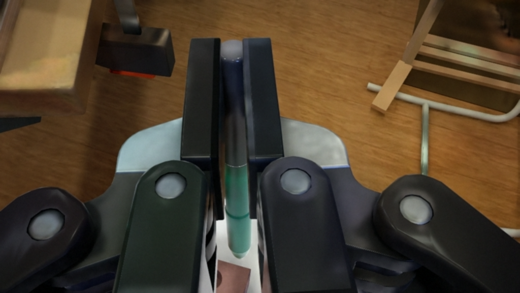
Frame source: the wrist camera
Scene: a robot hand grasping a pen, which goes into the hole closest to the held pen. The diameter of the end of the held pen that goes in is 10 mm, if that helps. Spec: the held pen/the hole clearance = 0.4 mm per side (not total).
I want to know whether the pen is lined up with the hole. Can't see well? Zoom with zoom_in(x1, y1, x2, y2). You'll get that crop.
zoom_in(130, 153, 270, 293)
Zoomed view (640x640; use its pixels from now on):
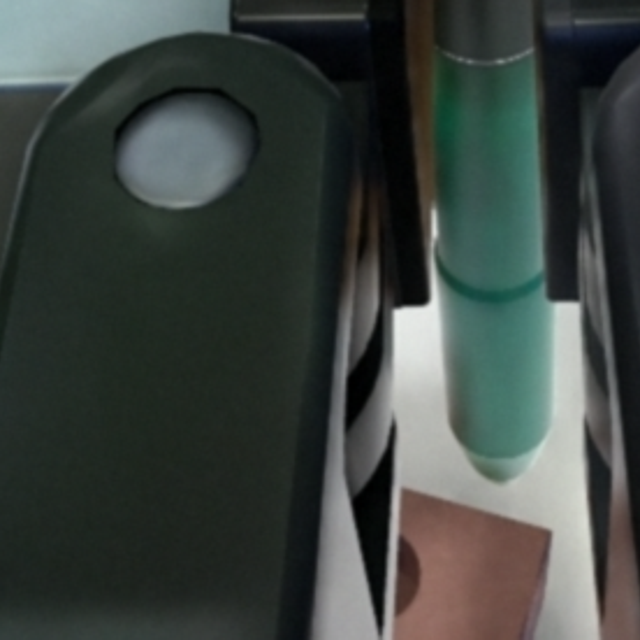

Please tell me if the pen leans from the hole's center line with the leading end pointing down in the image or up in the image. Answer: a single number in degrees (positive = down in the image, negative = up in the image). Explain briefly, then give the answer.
Leading end at (503, 471)
50 mm back along its center line: (492, 194)
If it were straight, that would be at (513, 261)
The difference has a component of 69.0 px up in the image
At about 12.15 px/mm, that's 69.0 / 12.15 = 5.7 mm
Its tail end leans asin(5.7 / 50) = 7° that way, so its leading end points down in the image
Answer: 7

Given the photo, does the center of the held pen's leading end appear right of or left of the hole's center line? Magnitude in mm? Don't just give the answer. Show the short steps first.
Leading end at (503, 471), hole at (373, 575)
Gap along the axis ≈ 37.7 mm
Pushed straight in, it lands at (498, 576)
Its miss has a component of 125.1 px right
Scale that way ≈ 8.88 px/mm
Offset = 125.1 / 8.88 = 14.1 mm
Answer: Right, 14.1 mm

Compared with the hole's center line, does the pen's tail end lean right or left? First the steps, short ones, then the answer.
Leading end at (503, 471)
50 mm back along its center line: (492, 194)
If it were straight, that would be at (513, 261)
The difference has a component of 22.6 px left
At about 13.21 px/mm, that's 22.6 / 13.21 = 1.7 mm
Its tail end leans asin(1.7 / 50) = 2° that way, so its leading end points right
Answer: Left
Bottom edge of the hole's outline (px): (370, 624)
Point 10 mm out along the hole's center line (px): (369, 550)
